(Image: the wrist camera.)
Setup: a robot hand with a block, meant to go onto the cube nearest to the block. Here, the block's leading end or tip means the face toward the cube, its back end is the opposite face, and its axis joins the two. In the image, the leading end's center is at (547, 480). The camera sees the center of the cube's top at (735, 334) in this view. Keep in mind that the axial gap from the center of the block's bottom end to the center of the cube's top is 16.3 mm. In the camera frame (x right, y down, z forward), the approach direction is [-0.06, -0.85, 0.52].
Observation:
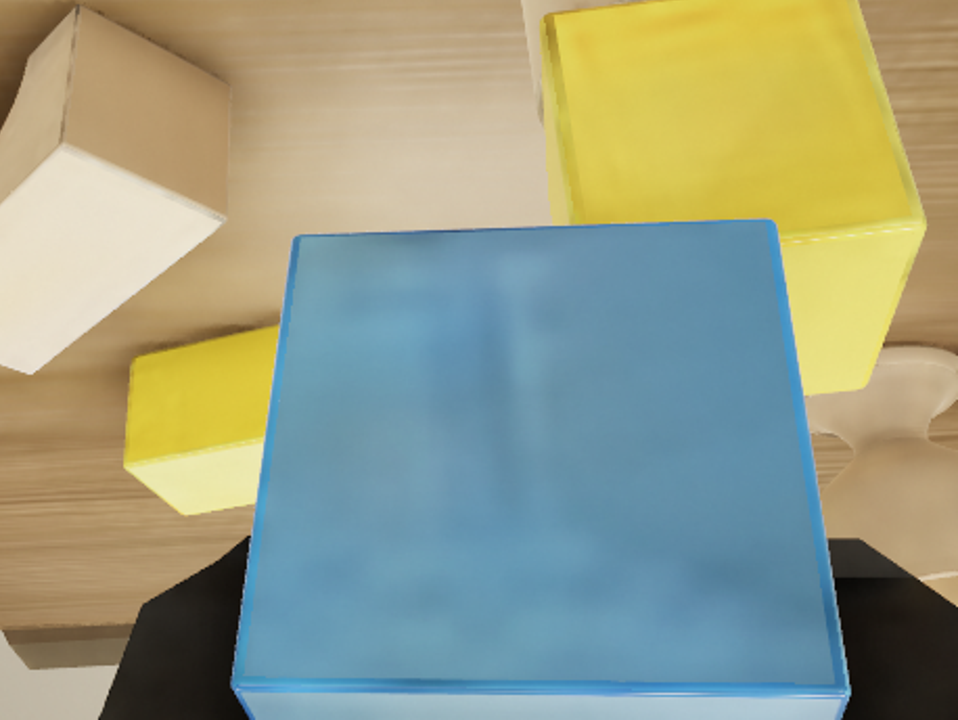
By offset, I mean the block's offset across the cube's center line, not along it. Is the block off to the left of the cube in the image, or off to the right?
It's off to the left.
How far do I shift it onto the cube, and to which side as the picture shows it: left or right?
18 mm to the right
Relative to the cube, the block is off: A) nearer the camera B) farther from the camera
A
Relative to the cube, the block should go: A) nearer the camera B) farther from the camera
B
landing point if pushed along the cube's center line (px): (526, 308)
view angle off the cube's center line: 61 degrees
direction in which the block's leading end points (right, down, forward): [0.06, -0.79, 0.62]
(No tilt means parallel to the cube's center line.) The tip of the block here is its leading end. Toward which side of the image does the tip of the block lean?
Right
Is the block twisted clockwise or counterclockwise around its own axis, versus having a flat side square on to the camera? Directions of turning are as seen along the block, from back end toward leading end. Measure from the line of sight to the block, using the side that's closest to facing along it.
counterclockwise
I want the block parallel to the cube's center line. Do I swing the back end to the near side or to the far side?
far side
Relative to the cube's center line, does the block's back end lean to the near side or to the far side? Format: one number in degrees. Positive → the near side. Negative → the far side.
8
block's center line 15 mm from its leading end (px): (547, 657)
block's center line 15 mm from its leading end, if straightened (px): (569, 665)
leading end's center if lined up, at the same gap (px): (771, 498)
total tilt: 9 degrees
